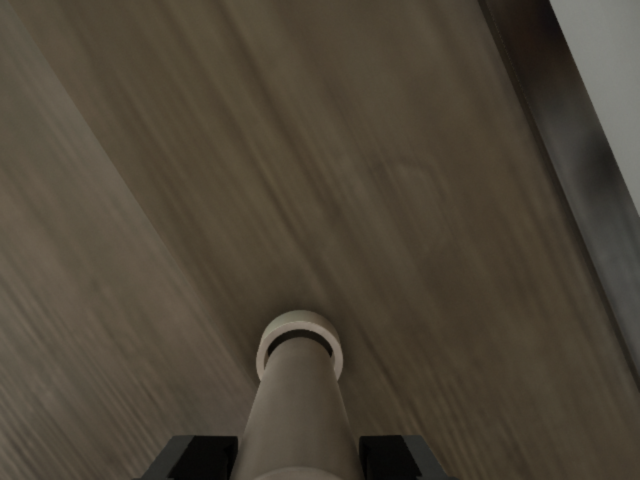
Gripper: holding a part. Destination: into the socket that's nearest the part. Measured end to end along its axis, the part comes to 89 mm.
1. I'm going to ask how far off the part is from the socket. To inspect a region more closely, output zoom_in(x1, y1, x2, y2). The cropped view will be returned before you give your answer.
zoom_in(160, 270, 370, 480)
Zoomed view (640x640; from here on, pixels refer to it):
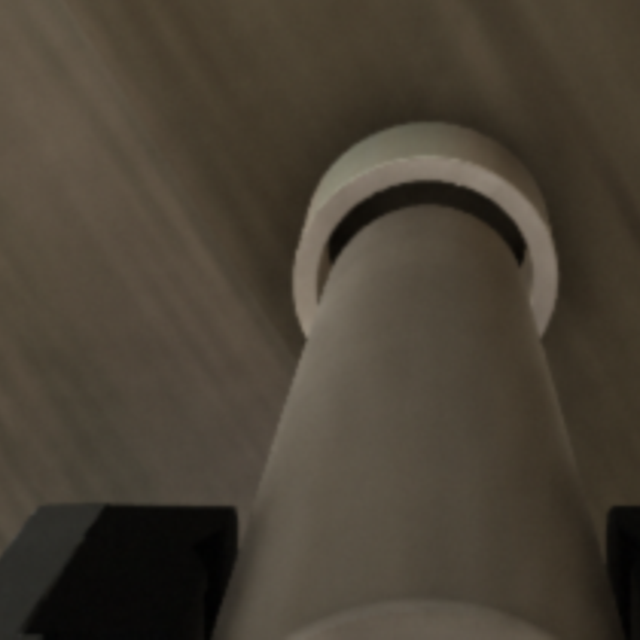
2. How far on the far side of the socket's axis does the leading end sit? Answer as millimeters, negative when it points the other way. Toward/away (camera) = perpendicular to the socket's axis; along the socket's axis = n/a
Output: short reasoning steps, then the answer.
Leading end at (424, 307), socket at (425, 283)
Gap along the axis ≈ 7.2 mm
Pushed straight in, it lands at (425, 280)
Its miss has a component of 2.7 px nearer to the camera
Scale that way ≈ 6.16 px/mm
Offset = 2.7 / 6.16 = 0.4 mm
Answer: -0.4
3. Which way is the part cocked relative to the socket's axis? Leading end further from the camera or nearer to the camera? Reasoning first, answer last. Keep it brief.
Leading end at (424, 307)
50 mm back along its center line: (418, 501)
If it were straight, that would be at (416, 598)
The difference has a component of 89.9 px nearer to the camera
At about 9.51 px/mm, that's 89.9 / 9.51 = 9.5 mm
Its rear end leans asin(9.5 / 50) = 11° that way, so its leading end points further from the camera
Answer: Further
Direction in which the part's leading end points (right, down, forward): [-0.05, 0.04, 1.00]
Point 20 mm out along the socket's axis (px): (423, 363)
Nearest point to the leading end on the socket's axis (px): (424, 309)
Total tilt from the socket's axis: 11 degrees
